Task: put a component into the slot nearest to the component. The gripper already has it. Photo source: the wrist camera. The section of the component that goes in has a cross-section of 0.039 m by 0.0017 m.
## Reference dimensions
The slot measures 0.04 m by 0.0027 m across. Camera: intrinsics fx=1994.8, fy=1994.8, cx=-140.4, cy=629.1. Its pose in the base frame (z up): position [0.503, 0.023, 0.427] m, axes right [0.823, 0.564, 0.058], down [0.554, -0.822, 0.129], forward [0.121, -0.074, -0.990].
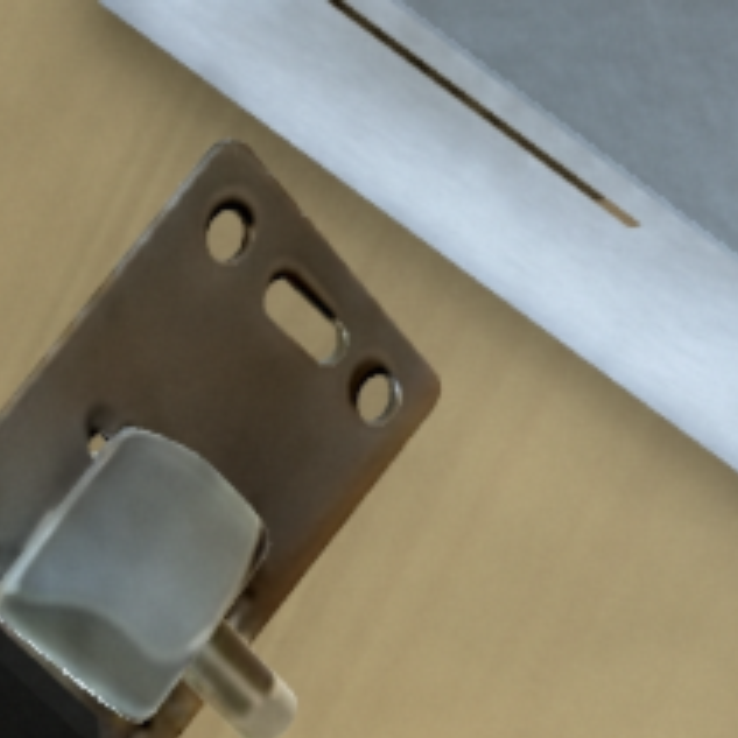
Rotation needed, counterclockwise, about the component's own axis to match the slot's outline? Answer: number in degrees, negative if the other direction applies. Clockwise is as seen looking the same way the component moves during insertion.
21
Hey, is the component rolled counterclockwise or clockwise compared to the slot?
clockwise
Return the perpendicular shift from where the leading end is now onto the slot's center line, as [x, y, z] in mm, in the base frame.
[0.3, 0.0, -7.0]
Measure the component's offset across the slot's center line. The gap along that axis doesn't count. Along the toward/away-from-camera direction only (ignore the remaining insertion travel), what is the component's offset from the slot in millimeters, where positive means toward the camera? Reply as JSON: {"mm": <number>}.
{"mm": 7}
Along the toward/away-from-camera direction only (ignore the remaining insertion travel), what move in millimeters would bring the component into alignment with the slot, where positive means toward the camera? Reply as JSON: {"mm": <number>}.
{"mm": -7}
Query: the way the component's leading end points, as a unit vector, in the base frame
[0.08, 0.99, -0.11]
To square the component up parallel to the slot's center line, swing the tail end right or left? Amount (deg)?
right, 3 deg
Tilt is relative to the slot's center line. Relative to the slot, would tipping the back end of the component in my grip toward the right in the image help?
Yes
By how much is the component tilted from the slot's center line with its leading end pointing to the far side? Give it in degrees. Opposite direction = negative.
7
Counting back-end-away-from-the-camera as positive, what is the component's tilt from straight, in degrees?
-7 degrees
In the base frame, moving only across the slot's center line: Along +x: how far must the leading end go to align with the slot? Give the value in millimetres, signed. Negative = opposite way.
0
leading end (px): (343, 259)
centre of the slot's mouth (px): (449, 86)
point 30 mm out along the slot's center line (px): (278, 331)
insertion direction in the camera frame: [0.56, -0.82, -0.07]
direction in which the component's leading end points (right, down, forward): [0.62, -0.79, 0.05]
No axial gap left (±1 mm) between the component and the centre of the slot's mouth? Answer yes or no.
no
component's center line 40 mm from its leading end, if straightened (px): (112, 590)
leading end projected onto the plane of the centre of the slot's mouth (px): (471, 75)
